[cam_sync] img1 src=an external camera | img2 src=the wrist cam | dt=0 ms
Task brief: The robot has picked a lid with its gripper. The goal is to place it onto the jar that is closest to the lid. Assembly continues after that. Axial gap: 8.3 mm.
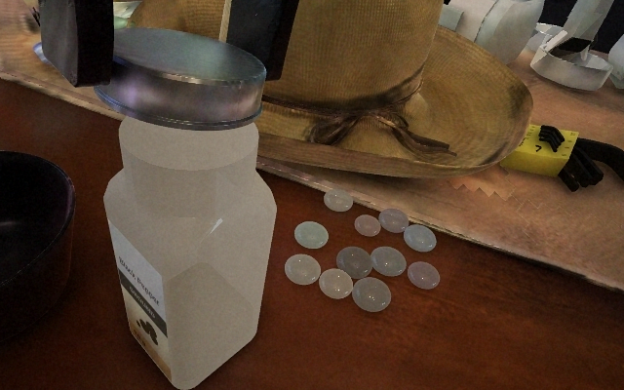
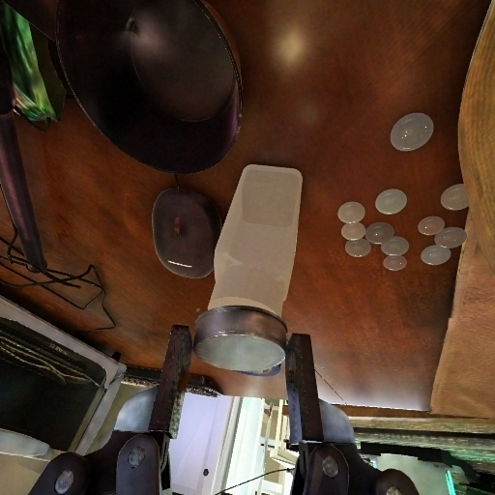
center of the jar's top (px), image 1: (191, 129)
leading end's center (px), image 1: (183, 95)
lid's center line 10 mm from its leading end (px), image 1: (185, 59)
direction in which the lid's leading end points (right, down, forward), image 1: [-0.24, 0.83, 0.51]
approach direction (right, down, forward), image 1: [-0.15, 0.76, 0.63]
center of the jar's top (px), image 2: (243, 317)
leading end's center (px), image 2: (241, 329)
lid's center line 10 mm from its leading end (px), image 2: (239, 350)
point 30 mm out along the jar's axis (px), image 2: (229, 379)
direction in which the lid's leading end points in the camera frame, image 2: [0.05, -0.73, 0.68]
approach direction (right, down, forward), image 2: [0.20, -0.73, 0.65]
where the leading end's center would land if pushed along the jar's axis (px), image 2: (244, 313)
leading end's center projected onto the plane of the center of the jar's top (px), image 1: (184, 122)
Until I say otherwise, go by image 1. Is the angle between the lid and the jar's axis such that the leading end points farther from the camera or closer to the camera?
closer
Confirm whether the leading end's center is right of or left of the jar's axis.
left
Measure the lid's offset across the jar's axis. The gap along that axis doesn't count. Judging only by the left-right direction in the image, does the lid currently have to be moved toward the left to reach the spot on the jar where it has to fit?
No
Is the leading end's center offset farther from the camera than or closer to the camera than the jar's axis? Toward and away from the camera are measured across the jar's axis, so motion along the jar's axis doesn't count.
farther
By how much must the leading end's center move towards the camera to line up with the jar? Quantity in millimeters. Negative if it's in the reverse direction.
4.3
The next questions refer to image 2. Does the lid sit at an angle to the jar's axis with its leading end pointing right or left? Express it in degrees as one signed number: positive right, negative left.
-8
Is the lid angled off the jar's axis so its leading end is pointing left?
yes
